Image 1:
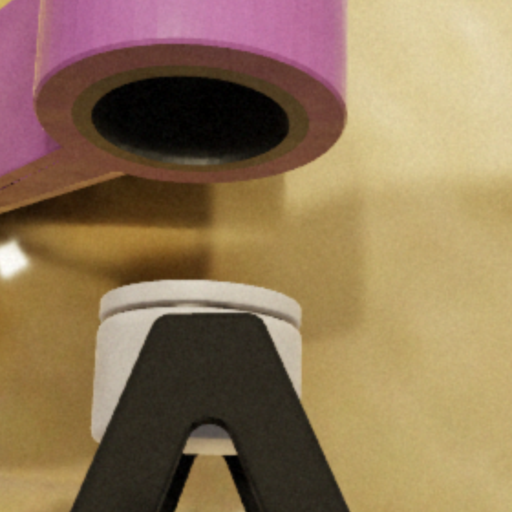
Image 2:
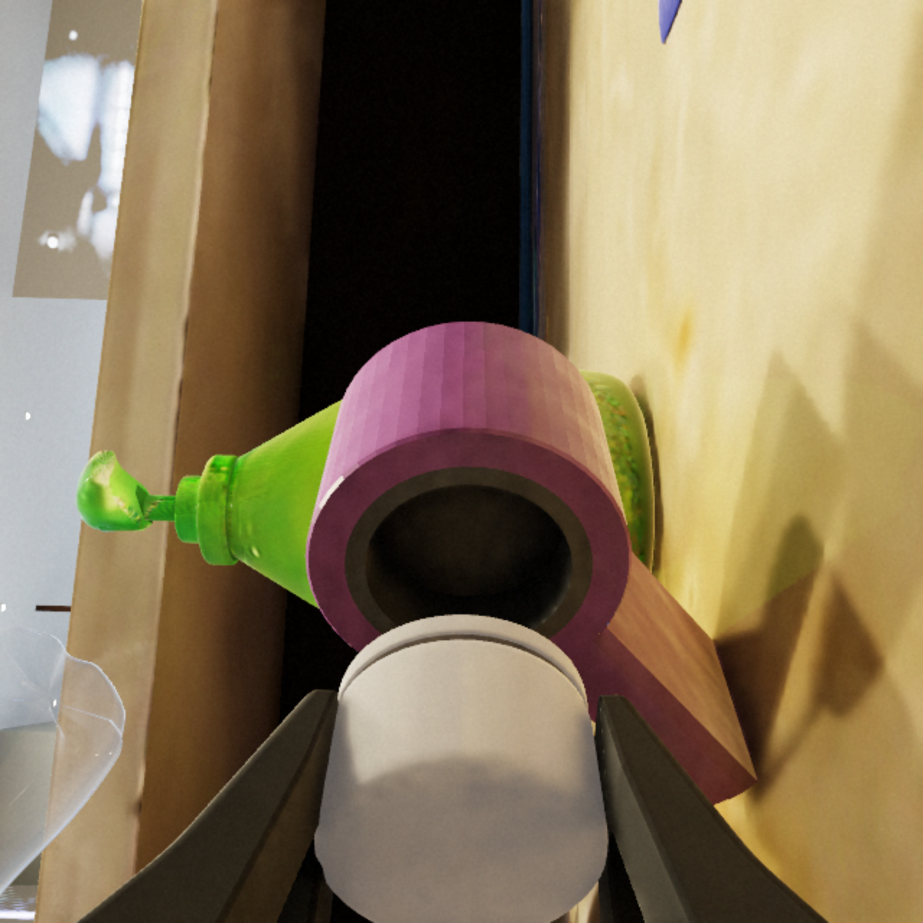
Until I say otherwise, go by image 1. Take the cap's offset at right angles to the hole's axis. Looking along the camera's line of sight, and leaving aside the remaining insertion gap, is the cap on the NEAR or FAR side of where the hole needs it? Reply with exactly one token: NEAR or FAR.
NEAR
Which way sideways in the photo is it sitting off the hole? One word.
right
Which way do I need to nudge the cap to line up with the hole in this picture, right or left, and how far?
Left, 3 mm
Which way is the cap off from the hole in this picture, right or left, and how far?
Right, 3 mm
